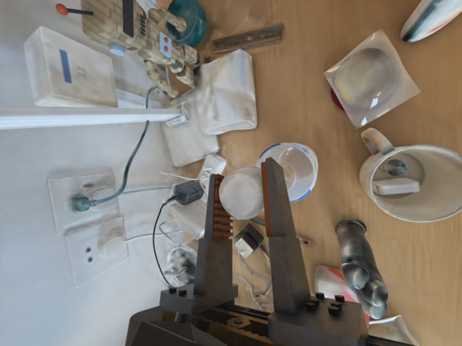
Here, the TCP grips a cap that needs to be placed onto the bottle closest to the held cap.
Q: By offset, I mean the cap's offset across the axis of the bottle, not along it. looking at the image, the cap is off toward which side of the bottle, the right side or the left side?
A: the left side
